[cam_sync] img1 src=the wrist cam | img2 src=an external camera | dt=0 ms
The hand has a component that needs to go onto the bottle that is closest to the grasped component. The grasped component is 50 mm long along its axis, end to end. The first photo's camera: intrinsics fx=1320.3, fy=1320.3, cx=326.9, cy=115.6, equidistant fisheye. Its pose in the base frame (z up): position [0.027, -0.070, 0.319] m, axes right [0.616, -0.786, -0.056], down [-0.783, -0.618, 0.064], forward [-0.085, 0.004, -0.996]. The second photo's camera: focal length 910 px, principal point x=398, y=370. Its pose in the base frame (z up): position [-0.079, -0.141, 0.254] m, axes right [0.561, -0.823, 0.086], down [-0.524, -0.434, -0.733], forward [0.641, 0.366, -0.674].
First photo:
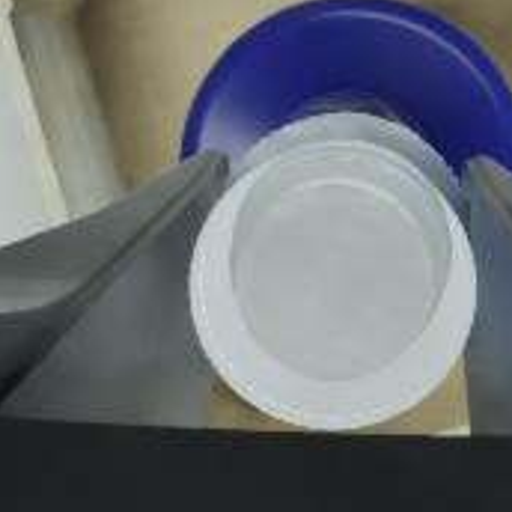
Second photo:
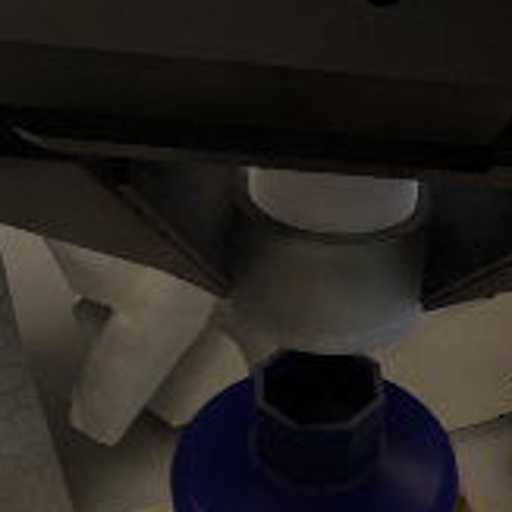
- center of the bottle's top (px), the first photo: x=347, y=189
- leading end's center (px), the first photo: x=344, y=236
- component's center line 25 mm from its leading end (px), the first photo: x=339, y=258
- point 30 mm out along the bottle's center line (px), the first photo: x=335, y=223
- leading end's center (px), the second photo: x=326, y=296
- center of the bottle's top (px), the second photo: x=319, y=383
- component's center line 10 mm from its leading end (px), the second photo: x=330, y=236
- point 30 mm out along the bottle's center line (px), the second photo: x=325, y=226
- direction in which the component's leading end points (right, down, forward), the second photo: [-0.10, 0.78, 0.62]
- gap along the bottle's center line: 2.00 cm
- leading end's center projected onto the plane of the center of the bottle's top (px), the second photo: x=322, y=395
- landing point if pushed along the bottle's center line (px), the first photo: x=351, y=212
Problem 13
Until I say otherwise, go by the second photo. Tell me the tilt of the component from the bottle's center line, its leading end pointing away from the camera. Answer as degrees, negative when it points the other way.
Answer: -4
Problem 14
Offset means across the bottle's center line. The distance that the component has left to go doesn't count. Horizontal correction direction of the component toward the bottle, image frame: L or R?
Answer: L
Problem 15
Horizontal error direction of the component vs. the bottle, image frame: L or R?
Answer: R
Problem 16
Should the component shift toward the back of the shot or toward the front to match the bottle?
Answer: Toward the back
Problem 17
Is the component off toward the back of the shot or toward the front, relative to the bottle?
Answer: Toward the front
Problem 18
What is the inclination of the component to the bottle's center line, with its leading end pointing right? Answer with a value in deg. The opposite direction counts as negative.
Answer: -1
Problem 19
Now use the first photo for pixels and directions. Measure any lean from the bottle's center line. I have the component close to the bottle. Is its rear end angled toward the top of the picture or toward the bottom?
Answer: Top
